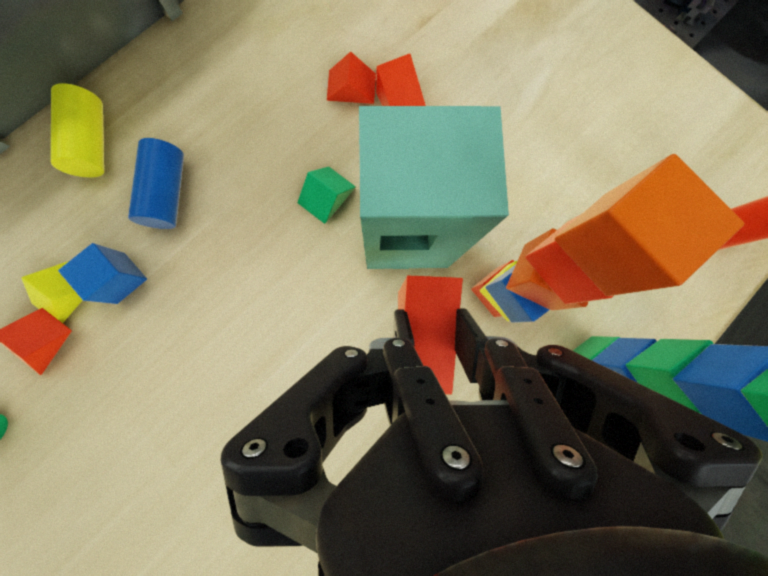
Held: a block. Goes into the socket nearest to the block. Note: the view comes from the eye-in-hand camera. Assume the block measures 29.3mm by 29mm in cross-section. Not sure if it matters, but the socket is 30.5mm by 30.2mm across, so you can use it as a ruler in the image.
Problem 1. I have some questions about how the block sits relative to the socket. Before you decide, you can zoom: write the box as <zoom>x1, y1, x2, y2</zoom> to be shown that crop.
<zoom>320, 180, 510, 370</zoom>
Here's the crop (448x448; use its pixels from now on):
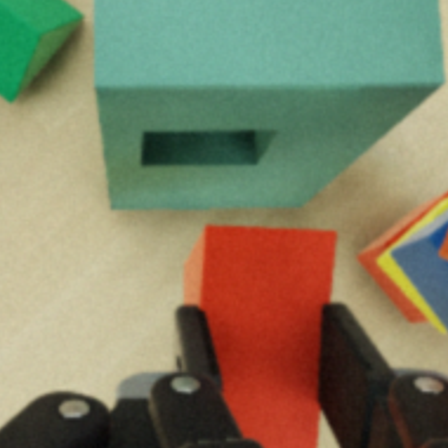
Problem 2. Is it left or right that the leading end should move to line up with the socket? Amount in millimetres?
Left, 11 mm
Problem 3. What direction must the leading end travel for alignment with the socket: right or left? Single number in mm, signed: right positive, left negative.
-11
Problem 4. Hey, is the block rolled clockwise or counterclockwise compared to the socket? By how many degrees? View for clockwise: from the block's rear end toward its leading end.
Clockwise, 6°
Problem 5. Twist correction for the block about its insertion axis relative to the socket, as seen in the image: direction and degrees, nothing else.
counterclockwise 6°
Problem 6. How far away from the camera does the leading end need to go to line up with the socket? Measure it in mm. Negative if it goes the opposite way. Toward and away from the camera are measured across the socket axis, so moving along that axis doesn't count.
1
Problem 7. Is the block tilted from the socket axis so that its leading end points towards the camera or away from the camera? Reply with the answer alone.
Away
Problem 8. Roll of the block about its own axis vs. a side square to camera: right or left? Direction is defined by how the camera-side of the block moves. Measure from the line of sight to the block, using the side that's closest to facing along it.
Right
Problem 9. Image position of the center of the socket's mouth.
x=204, y=149
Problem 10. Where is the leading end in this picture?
x=254, y=248
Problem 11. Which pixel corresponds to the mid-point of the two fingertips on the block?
x=257, y=340
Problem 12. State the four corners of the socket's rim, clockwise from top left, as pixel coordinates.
x=142, y=131, x=279, y=130, x=256, y=164, x=140, y=166
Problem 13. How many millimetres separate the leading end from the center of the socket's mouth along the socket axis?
25 mm
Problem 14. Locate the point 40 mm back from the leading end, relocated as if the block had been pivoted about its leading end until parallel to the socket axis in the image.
x=261, y=422
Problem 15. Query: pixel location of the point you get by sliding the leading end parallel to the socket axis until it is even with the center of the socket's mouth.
x=250, y=146
